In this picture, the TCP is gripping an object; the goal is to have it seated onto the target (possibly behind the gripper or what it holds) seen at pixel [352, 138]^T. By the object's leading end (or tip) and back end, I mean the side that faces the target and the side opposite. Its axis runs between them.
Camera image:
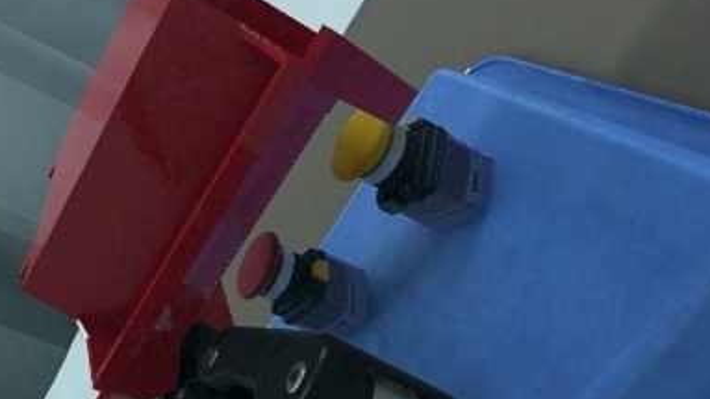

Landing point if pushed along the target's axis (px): x=337, y=203
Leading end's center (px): x=264, y=167
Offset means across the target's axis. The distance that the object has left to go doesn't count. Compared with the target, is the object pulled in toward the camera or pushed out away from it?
Pulled in
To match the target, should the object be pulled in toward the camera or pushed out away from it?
Pushed out
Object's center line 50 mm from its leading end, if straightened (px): x=157, y=114
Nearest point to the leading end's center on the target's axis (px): x=284, y=101
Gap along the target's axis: 38 mm
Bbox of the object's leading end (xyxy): [184, 24, 420, 377]
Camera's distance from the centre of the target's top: 28.2 cm
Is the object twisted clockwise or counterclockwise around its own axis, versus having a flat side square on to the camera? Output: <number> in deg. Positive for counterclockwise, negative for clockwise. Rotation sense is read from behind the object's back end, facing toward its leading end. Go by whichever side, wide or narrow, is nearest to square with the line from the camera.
-12
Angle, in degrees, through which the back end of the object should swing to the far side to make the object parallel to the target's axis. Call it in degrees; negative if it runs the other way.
3
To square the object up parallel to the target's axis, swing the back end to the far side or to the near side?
Far side
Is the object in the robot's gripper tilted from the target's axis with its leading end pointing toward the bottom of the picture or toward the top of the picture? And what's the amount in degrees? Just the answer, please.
Down, 1 deg
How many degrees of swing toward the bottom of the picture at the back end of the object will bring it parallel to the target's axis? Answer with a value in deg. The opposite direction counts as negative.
1
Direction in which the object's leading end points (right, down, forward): [0.86, 0.40, 0.33]
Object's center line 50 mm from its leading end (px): x=159, y=113
